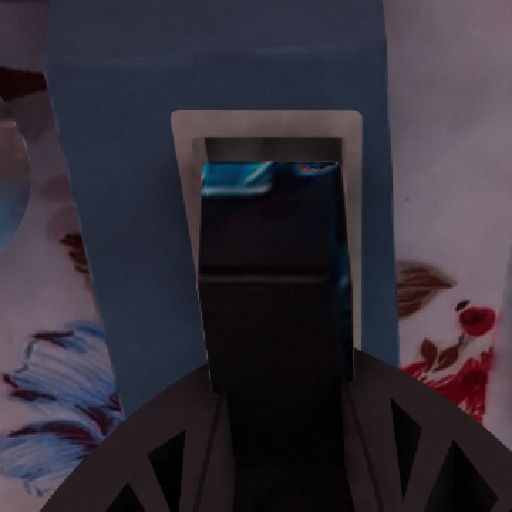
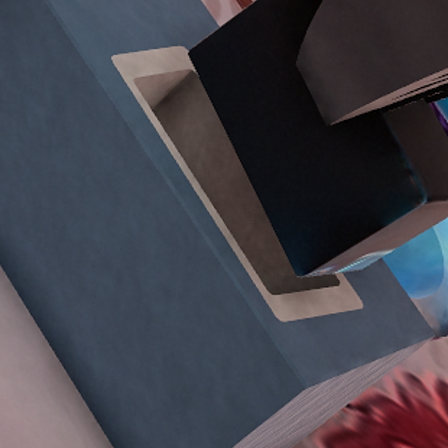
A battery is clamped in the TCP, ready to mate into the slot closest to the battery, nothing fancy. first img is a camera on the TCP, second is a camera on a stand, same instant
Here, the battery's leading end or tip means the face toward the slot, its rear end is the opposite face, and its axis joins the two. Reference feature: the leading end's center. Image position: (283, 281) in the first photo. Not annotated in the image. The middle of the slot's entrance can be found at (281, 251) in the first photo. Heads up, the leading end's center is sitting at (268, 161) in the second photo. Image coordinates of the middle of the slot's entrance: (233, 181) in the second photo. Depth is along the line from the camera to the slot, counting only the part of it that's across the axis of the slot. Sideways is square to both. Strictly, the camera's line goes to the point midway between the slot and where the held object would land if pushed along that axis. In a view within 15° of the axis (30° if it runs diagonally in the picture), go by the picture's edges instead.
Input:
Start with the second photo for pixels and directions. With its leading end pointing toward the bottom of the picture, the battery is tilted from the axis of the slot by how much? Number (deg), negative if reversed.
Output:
-7.6

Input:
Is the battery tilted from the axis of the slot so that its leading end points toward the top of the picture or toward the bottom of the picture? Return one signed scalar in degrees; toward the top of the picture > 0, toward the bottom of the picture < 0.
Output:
7.6

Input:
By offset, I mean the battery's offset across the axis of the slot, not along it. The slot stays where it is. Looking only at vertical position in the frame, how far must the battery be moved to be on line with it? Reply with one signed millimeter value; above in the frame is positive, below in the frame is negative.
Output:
+1.5 mm

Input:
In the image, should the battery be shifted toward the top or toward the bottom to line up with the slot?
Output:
Toward the top

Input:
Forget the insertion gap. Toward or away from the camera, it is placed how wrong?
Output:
Too much toward the camera

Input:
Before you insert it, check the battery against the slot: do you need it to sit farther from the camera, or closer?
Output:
Farther
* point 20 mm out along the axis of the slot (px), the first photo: (283, 358)
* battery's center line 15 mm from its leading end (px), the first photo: (285, 353)
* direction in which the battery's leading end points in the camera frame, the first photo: [-0.03, -0.56, 0.83]
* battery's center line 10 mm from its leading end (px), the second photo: (313, 131)
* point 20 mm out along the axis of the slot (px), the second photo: (314, 106)
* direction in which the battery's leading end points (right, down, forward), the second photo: [-0.70, 0.47, 0.54]
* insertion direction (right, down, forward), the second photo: [-0.63, 0.59, 0.50]
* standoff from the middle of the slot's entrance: 7.6 mm
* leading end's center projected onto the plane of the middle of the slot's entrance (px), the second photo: (237, 189)
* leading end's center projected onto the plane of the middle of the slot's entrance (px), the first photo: (283, 242)

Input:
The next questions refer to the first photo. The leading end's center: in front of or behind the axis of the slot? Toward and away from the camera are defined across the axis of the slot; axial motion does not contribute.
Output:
in front
